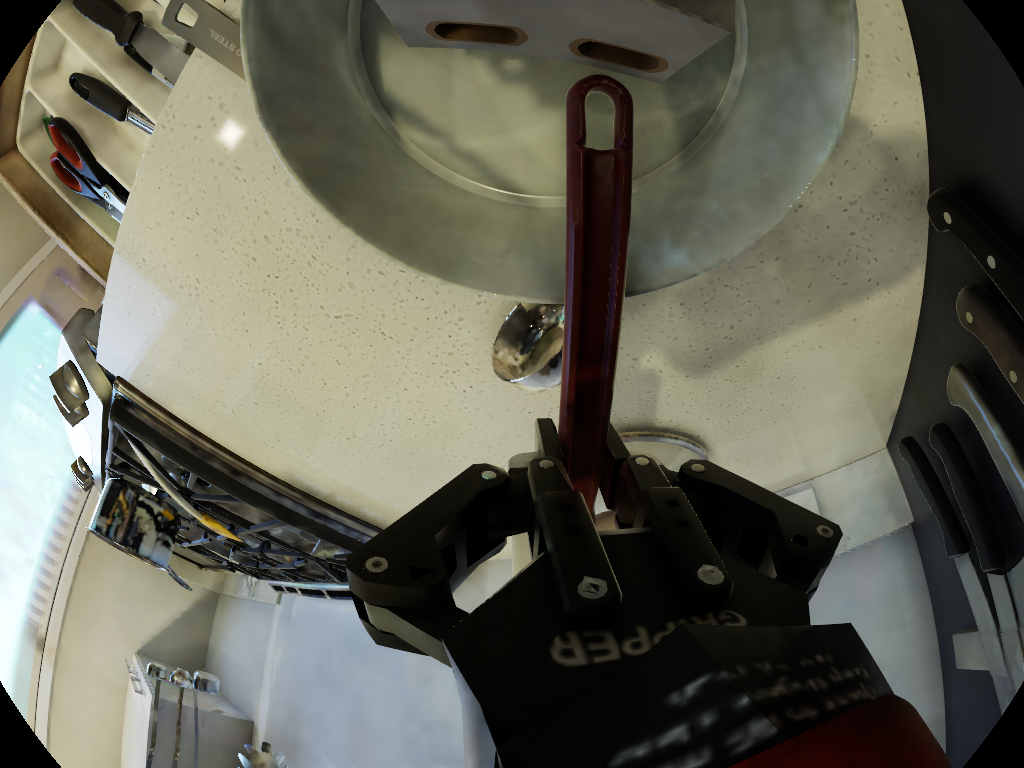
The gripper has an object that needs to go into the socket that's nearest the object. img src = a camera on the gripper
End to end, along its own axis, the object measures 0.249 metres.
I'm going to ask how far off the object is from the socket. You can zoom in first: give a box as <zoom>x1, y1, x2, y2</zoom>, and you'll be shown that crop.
<zoom>440, 0, 740, 300</zoom>
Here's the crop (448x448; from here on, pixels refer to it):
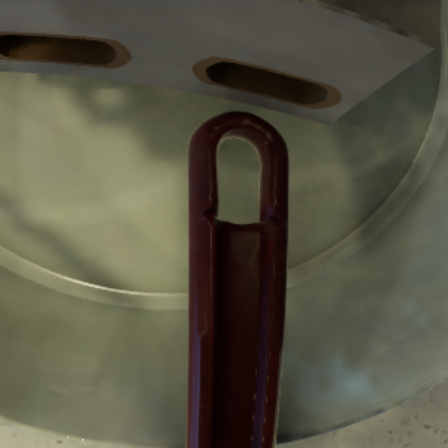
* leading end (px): (238, 112)
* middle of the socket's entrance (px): (267, 83)
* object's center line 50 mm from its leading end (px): (235, 348)
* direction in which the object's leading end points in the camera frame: [0.00, -0.90, -0.43]
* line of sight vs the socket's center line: 66°
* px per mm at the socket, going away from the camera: 2.0
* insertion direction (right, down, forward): [0.14, -0.90, -0.41]
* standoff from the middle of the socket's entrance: 3.0 mm
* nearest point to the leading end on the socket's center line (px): (265, 97)
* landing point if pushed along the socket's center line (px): (240, 99)
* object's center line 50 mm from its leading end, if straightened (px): (201, 344)
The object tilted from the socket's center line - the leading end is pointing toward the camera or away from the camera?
toward
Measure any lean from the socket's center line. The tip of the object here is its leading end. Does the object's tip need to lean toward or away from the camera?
It needs to lean away from the camera.
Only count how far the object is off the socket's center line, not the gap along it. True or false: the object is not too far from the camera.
False
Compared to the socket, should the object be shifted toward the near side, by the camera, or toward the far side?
Toward the near side, 11.0 mm.
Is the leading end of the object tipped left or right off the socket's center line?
left
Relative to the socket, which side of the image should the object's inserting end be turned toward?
Right
